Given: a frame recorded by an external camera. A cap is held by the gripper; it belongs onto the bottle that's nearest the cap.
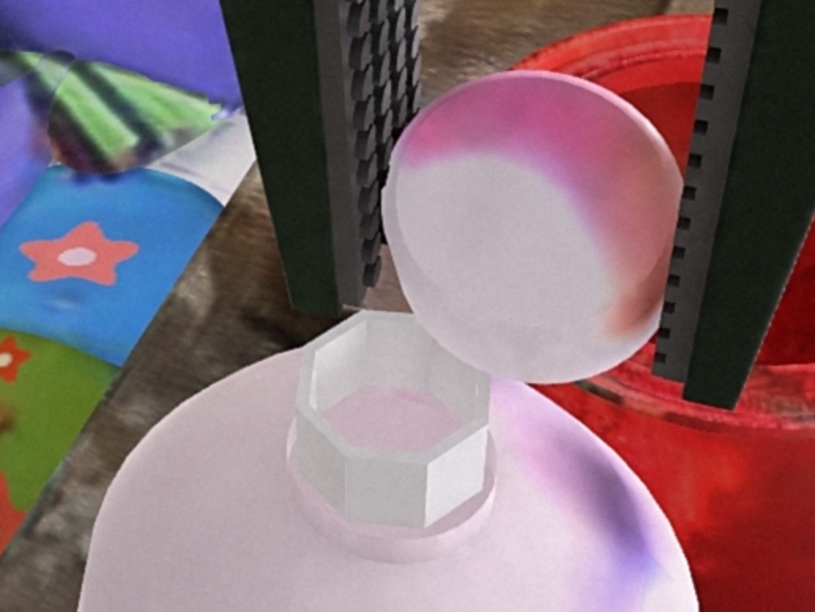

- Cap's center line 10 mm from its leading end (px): (530, 219)
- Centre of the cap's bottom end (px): (533, 250)
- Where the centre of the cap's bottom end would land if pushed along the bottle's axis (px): (515, 415)
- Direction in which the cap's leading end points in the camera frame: [0.25, 0.32, 0.91]
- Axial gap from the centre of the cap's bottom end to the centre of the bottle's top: 27 mm
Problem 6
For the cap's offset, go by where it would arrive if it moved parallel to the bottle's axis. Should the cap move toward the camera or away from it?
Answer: away
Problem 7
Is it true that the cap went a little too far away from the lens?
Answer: No
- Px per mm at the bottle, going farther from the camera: 7.1
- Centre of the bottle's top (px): (393, 383)
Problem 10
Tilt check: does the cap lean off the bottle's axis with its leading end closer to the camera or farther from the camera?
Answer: Farther
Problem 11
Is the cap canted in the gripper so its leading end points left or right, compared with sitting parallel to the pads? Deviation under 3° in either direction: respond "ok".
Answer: ok
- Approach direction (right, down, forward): [0.10, 0.70, 0.71]
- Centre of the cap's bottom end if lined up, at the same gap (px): (398, 219)
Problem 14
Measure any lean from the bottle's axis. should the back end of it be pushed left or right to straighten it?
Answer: right
